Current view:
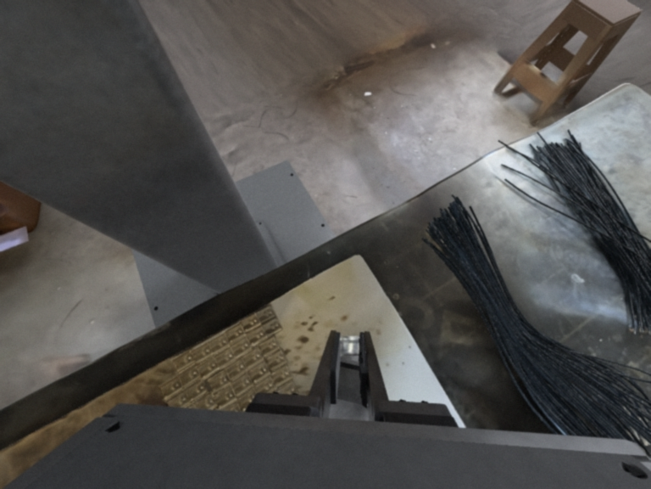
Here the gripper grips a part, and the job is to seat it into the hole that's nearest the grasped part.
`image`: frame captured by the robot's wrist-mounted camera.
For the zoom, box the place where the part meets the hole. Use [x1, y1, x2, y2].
[300, 300, 400, 400]
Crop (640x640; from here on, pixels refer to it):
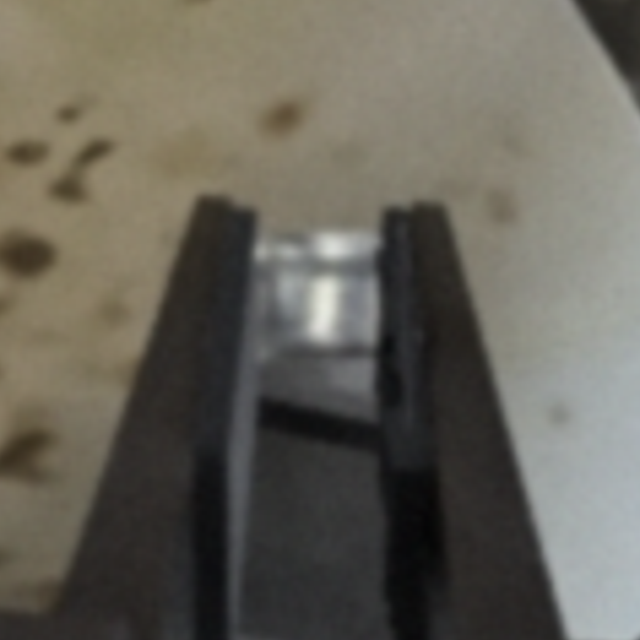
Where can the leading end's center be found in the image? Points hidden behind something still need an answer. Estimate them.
[320, 353]
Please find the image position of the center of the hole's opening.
[308, 422]
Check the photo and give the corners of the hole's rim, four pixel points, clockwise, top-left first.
[231, 389], [387, 425], [389, 456], [227, 420]
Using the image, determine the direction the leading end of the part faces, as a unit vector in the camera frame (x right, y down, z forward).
[0.01, 1.00, 0.09]
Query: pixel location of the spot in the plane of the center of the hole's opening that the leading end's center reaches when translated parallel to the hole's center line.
[307, 422]
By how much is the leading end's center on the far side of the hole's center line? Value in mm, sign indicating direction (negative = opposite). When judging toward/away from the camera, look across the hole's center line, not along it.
0
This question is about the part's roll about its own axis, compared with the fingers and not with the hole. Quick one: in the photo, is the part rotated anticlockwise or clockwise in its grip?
It's rotated anticlockwise in its grip.
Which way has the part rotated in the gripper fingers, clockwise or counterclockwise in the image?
Counterclockwise
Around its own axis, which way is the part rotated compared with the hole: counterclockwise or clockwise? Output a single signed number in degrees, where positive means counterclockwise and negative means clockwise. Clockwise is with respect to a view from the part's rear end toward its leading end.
9
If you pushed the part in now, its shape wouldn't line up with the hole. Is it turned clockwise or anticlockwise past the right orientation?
It's turned anticlockwise past it.
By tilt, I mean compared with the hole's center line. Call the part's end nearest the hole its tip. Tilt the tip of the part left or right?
Left
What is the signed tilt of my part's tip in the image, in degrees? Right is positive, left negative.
10°
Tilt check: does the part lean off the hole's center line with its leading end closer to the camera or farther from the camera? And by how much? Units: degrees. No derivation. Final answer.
2° farther
